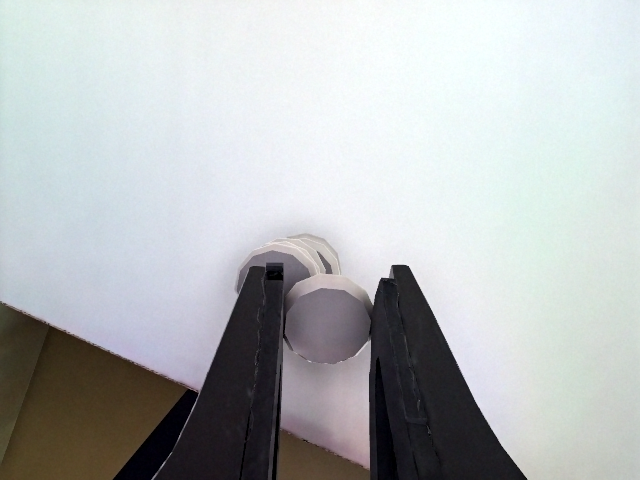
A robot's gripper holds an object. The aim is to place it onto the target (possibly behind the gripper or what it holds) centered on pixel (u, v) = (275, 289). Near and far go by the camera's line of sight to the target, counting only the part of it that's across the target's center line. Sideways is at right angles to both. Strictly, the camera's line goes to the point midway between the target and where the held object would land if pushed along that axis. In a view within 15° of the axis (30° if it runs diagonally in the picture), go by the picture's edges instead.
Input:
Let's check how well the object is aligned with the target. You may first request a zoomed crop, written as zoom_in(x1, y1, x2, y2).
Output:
zoom_in(130, 110, 490, 470)
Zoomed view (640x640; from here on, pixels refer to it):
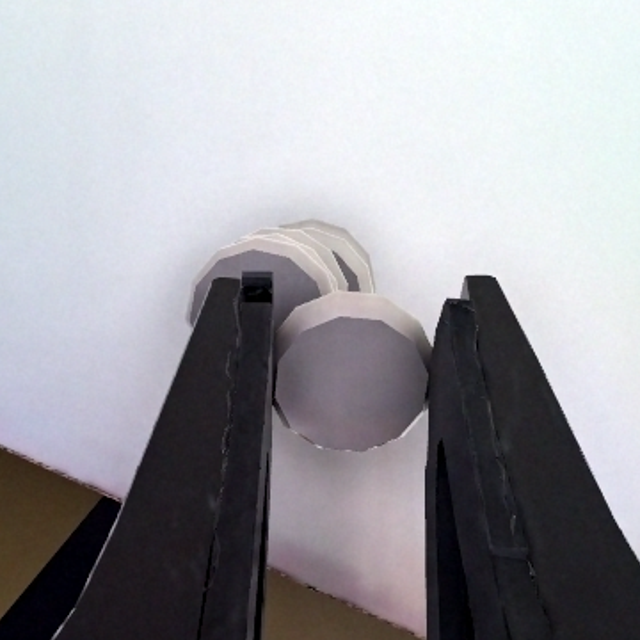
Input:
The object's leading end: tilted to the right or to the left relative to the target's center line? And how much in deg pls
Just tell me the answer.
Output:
left, 13°
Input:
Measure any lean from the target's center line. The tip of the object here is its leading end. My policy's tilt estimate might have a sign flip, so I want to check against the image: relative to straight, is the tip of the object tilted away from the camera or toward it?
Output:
The tip is tilted toward the camera.
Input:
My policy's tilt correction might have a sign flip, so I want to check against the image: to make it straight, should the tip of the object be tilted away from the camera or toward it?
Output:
The tip should be tilted away from the camera.
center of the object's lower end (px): (350, 362)
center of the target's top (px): (258, 318)
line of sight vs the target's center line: 19°
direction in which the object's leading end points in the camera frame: [-0.02, -0.36, 0.93]
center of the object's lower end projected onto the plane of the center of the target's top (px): (359, 339)
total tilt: 14°
